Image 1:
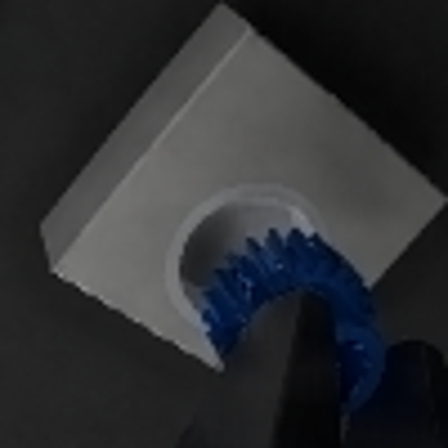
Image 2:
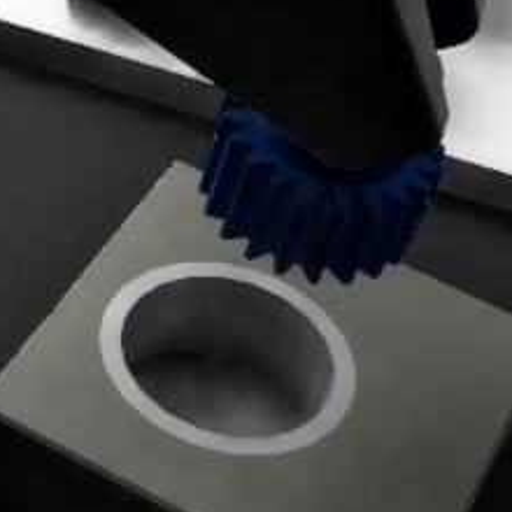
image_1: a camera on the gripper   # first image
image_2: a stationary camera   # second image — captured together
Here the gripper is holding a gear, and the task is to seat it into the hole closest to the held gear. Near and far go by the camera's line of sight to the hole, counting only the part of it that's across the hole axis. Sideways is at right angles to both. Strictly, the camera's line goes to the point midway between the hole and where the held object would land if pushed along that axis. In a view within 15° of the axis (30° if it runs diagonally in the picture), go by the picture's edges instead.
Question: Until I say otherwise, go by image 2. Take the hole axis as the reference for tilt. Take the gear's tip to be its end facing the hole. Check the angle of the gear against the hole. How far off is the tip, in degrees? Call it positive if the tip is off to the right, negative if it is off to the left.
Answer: -2°

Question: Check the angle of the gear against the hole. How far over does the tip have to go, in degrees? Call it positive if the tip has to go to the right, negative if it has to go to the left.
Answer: +2°

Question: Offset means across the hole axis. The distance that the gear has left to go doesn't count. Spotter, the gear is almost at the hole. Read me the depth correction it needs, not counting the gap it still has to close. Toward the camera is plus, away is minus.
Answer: +4 mm

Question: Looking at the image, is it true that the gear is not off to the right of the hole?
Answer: No

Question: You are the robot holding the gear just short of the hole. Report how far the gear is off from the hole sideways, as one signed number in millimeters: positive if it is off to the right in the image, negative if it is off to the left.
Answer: +3 mm
